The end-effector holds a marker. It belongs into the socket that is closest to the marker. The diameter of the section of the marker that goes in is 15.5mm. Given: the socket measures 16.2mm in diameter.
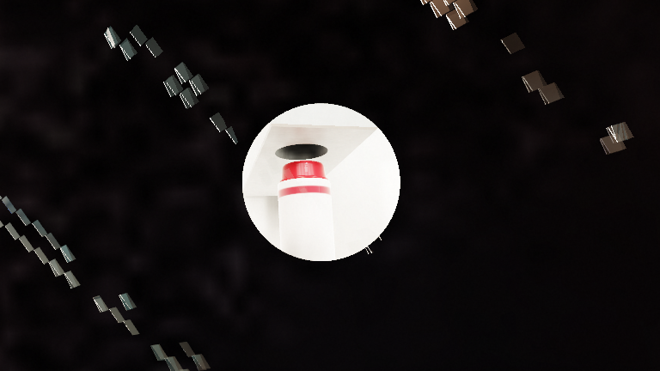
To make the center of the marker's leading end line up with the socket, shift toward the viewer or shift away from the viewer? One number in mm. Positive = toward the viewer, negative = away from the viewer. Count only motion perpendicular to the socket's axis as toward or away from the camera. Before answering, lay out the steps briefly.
Leading end at [303, 165], socket at [301, 152]
Gap along the axis ≈ 5.0 mm
Pushed straight in, it lands at [302, 148]
Its miss has a component of 3.5 px toward the viewer
Scale that way ≈ 1.01 px/mm
Offset = 3.5 / 1.01 = 3.5 mm
Answer: -3.5

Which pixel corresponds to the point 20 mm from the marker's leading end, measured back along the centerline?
[307, 232]

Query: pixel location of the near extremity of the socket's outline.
[301, 143]

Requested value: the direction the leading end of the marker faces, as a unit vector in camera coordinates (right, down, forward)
[-0.07, -0.98, 0.20]
